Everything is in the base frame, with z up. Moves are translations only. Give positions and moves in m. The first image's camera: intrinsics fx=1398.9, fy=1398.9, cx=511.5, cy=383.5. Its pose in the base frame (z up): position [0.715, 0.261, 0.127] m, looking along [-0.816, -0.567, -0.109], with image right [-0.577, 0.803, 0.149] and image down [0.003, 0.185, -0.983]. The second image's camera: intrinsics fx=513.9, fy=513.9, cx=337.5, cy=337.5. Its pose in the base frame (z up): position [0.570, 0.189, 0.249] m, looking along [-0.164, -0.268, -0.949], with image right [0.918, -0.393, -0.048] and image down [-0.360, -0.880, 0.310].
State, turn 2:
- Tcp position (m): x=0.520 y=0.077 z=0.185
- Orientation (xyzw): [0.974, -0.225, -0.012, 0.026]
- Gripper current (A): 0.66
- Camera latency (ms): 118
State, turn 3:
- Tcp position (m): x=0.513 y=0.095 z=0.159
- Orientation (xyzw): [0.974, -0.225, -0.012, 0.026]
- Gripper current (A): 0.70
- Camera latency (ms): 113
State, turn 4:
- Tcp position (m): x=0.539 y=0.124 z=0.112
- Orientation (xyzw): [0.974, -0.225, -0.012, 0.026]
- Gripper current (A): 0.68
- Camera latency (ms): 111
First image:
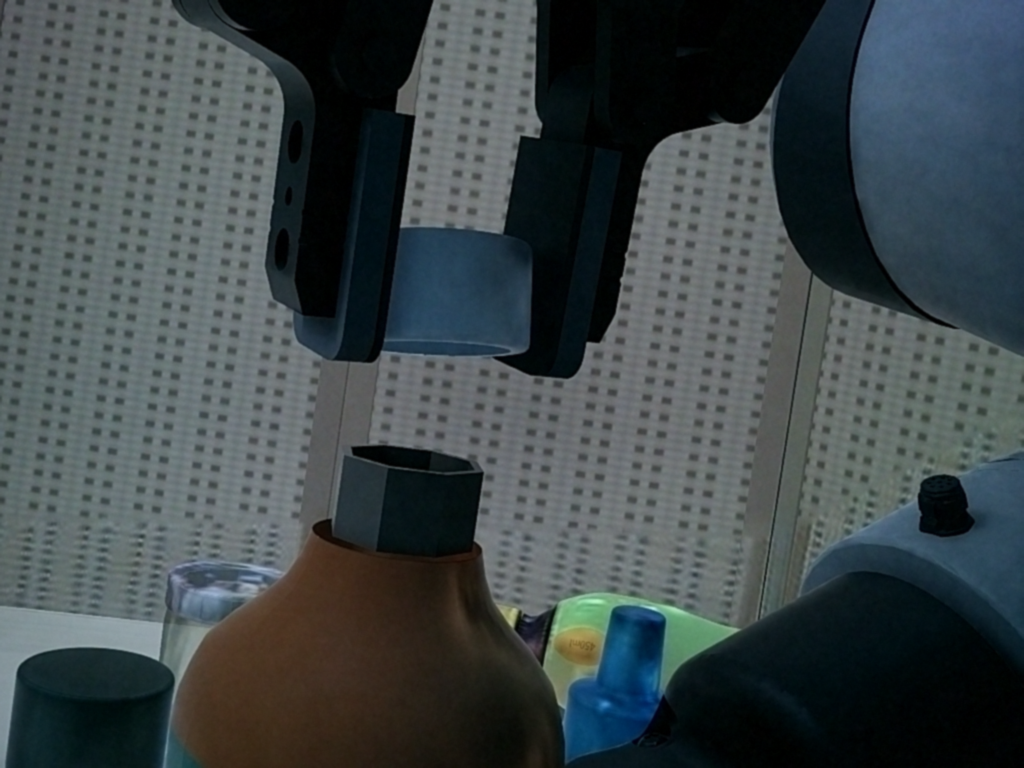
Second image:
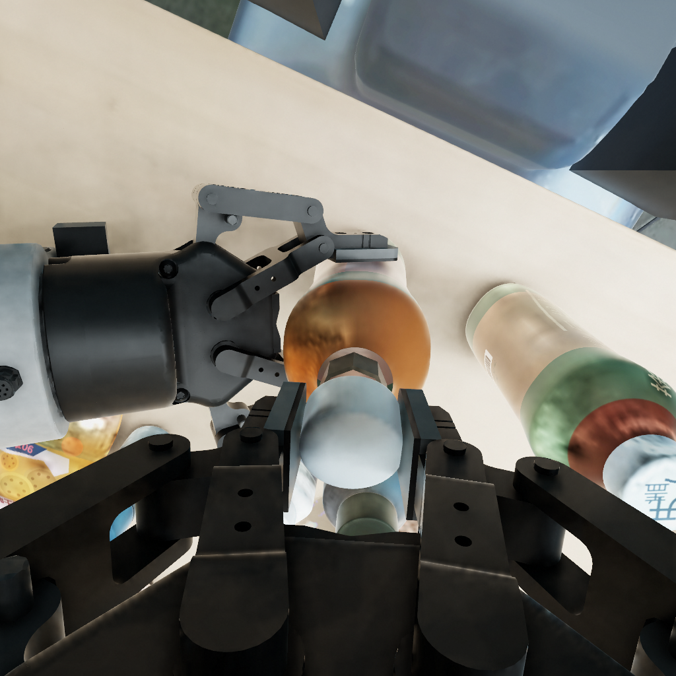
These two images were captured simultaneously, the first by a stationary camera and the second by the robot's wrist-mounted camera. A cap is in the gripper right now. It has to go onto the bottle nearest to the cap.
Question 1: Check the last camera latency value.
111 ms
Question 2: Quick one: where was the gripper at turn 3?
x=0.513 y=0.095 z=0.159
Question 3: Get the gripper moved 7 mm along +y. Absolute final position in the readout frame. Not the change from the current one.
x=0.539 y=0.131 z=0.112
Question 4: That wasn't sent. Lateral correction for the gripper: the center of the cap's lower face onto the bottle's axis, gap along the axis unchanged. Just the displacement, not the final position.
x=-0.002 y=-0.003 z=0.000
